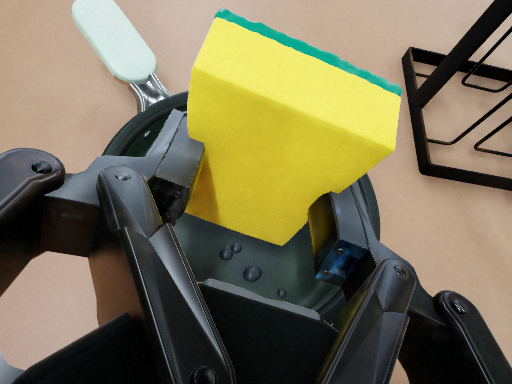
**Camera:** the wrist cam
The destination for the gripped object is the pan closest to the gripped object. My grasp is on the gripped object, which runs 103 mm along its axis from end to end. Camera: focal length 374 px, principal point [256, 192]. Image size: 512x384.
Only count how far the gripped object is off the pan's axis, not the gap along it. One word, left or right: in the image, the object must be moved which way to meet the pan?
right

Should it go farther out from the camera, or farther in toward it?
Farther out from the camera, 10.8 mm.

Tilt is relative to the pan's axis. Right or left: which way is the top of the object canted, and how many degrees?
Right, 7 degrees
